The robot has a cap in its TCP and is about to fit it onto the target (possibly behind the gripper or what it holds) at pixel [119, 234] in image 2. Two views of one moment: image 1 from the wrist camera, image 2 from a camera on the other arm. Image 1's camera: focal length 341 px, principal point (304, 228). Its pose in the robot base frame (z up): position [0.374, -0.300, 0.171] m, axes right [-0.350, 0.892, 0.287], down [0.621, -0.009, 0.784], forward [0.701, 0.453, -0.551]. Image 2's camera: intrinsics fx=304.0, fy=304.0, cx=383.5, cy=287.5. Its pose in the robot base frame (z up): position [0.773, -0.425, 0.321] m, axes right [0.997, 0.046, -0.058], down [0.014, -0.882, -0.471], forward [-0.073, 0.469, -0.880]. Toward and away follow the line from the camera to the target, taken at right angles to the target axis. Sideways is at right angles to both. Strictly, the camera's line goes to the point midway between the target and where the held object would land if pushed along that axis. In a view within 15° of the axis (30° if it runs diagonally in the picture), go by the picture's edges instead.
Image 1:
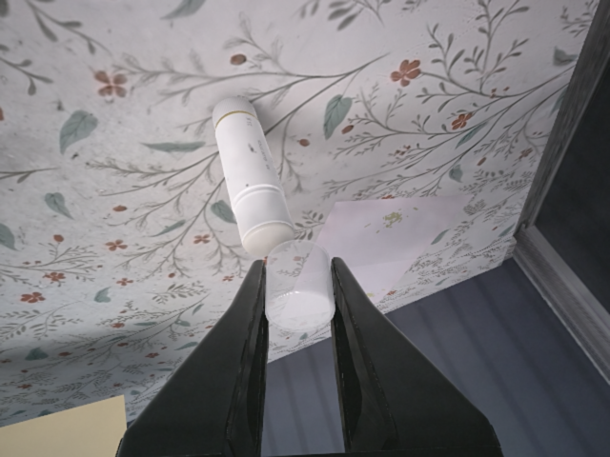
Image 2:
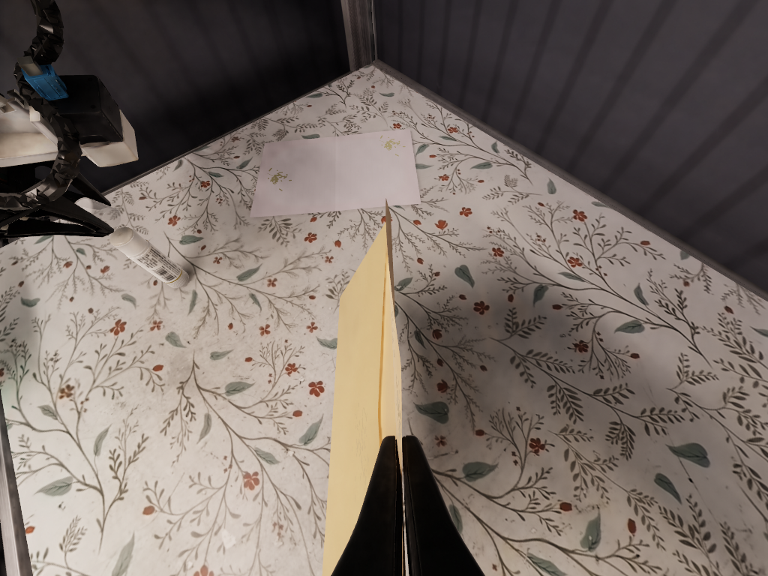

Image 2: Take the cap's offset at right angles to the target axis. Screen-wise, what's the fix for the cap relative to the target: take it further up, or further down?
Take it further down on the screen.
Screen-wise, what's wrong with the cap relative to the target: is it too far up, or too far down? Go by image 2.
It's too far up on the screen.
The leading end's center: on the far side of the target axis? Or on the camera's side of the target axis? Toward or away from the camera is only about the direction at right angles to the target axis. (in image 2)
far side
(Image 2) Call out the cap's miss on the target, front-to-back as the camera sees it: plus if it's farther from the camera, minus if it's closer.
+7.0 mm
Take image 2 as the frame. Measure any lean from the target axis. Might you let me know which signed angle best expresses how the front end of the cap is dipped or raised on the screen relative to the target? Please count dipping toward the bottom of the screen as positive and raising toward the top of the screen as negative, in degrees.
-20°
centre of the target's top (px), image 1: (271, 245)
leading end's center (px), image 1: (298, 262)
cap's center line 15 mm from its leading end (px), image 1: (299, 291)
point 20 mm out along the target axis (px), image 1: (283, 286)
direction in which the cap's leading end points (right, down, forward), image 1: [-0.04, -0.65, 0.76]
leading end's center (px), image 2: (110, 220)
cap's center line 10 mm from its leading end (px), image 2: (99, 216)
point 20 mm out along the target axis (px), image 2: (101, 221)
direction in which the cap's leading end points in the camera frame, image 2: [0.21, 0.17, 0.96]
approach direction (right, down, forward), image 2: [0.06, 0.47, 0.88]
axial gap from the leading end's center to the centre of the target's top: 11.1 mm
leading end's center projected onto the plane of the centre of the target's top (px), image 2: (120, 228)
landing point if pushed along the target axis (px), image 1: (291, 240)
